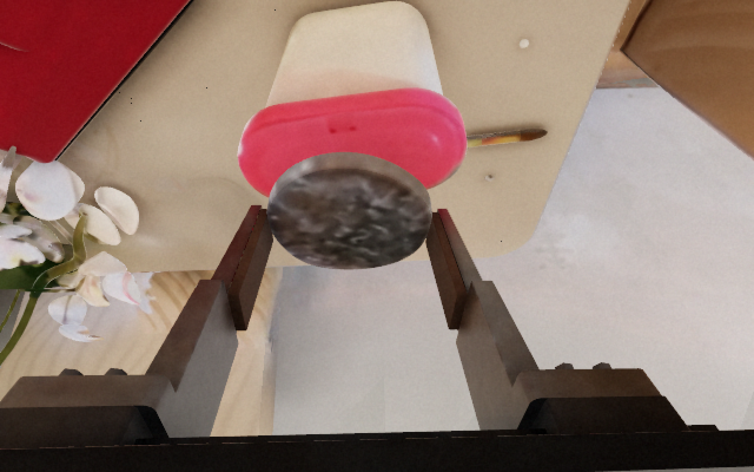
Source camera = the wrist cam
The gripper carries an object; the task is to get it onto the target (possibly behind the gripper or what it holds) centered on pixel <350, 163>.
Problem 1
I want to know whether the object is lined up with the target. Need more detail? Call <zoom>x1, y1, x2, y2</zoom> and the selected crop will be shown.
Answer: <zoom>210, 10, 600, 400</zoom>
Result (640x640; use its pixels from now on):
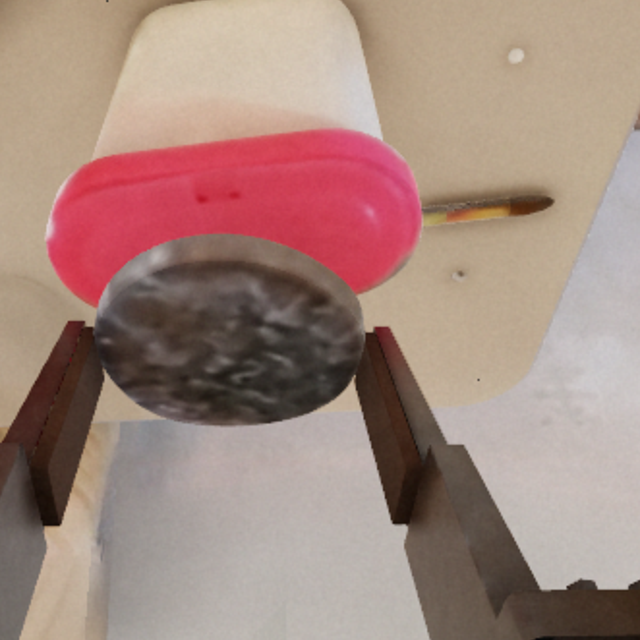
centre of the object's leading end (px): (228, 333)
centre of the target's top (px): (230, 252)
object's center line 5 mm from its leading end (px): (228, 350)
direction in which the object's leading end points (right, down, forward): [-0.02, -0.83, 0.56]
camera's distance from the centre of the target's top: 17.1 cm
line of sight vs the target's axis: 40°
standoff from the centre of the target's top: 29.9 mm
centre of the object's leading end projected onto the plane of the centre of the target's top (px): (232, 251)
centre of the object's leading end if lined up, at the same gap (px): (226, 334)
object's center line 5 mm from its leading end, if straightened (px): (228, 349)
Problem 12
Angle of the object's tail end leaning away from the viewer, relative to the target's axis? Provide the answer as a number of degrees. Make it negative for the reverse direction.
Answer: +5
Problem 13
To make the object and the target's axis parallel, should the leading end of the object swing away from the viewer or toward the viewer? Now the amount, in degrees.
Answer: away, 5°
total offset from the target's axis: 0.6 mm
